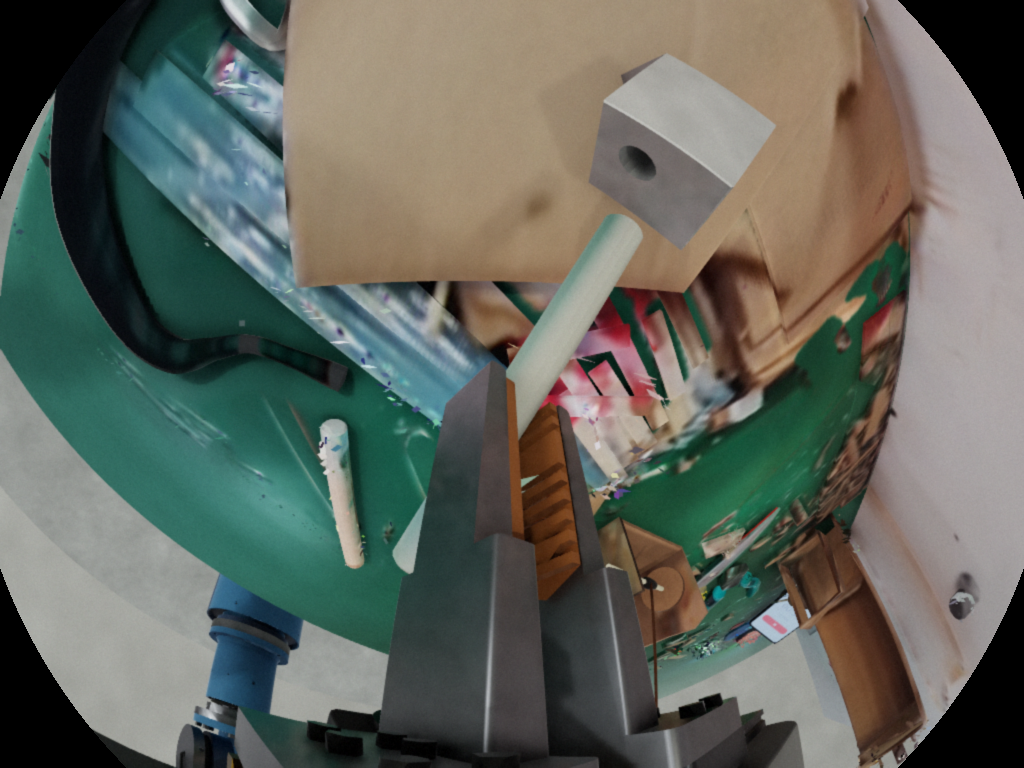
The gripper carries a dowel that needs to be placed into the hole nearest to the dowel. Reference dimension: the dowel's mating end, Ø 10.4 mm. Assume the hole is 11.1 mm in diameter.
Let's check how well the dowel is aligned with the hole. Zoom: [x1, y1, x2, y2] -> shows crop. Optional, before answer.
[480, 120, 720, 360]
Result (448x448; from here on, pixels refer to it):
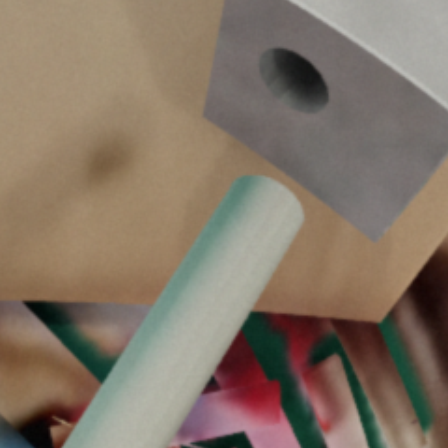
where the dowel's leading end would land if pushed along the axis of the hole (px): [328, 132]
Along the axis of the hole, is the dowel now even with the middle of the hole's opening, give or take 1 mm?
no
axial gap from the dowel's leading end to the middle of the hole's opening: 0.0150 m
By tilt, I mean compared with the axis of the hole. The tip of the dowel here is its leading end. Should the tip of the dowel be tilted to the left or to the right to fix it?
The tip should be tilted to the right.
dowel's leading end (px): [271, 197]
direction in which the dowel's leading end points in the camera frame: [0.54, -0.84, 0.03]
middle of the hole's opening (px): [293, 81]
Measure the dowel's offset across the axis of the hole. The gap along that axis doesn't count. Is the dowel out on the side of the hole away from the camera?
Yes
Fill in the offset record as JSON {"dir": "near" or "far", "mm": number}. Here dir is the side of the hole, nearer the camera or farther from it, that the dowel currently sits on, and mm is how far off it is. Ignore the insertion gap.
{"dir": "far", "mm": 3.5}
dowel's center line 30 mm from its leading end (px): [157, 380]
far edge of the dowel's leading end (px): [257, 211]
